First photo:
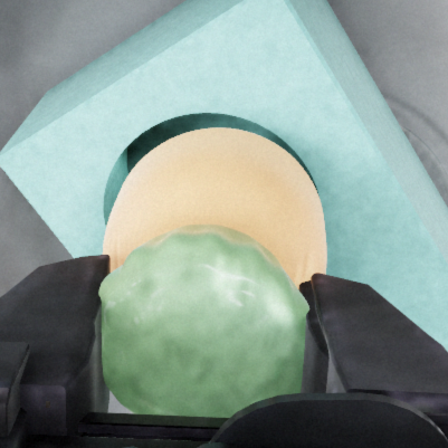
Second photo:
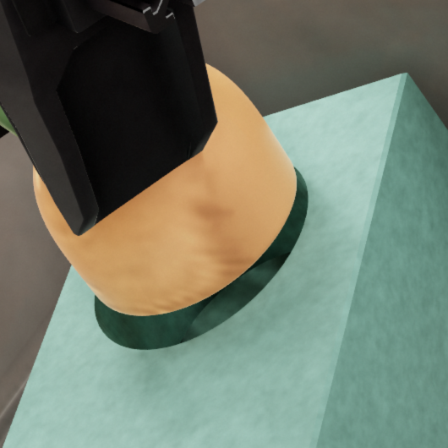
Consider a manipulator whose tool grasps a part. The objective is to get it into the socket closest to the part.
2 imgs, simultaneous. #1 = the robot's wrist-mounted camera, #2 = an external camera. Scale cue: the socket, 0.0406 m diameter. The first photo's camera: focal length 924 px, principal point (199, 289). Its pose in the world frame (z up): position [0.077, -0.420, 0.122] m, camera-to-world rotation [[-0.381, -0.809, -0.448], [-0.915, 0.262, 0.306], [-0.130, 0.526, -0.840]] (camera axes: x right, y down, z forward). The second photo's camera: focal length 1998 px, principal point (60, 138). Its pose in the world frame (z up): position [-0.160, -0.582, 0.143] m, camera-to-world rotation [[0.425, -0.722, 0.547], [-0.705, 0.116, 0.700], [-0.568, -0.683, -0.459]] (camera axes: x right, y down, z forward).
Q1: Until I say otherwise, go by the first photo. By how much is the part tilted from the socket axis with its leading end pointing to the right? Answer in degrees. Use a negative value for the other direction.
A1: -2
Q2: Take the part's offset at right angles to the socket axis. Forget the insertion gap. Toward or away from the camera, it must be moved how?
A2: Away from the camera
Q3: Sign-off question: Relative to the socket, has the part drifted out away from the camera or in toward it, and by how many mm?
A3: In toward the camera, 1 mm
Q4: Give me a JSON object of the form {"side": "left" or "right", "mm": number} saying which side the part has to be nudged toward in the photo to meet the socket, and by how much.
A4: {"side": "left", "mm": 2}
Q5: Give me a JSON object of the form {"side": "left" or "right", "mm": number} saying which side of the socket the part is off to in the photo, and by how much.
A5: {"side": "right", "mm": 2}
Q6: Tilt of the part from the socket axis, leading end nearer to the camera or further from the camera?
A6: Further
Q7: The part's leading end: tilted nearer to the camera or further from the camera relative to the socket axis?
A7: Further
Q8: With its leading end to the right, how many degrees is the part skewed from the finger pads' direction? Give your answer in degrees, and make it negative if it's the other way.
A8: 4
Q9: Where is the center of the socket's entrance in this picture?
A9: (212, 218)
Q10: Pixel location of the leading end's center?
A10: (219, 227)
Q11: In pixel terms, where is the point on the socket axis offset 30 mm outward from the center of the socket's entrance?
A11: (189, 307)
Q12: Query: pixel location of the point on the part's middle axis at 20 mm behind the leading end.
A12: (210, 280)
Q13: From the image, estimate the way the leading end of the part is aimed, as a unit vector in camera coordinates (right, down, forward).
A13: [0.09, -0.48, 0.87]
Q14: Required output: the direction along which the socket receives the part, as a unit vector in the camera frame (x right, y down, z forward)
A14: [0.13, -0.53, 0.84]
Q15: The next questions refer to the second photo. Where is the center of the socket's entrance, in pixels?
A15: (198, 250)
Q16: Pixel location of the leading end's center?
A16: (192, 229)
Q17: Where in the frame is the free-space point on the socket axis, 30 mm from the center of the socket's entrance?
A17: (92, 121)
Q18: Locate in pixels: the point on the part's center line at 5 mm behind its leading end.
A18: (176, 207)
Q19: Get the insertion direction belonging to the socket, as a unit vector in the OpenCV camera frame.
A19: [0.57, 0.68, 0.46]
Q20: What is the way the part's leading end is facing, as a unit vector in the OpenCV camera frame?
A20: [0.51, 0.71, 0.48]
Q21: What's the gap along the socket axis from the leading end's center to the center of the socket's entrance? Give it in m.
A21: 0.005 m
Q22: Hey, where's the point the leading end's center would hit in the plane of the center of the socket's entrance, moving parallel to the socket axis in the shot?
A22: (208, 249)
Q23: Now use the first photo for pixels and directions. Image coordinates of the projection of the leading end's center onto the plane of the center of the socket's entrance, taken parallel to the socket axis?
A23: (222, 215)
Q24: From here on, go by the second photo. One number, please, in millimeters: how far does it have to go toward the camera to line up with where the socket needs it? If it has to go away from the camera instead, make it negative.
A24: -2 mm
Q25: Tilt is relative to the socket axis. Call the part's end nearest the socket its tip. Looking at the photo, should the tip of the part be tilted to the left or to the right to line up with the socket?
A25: To the right.
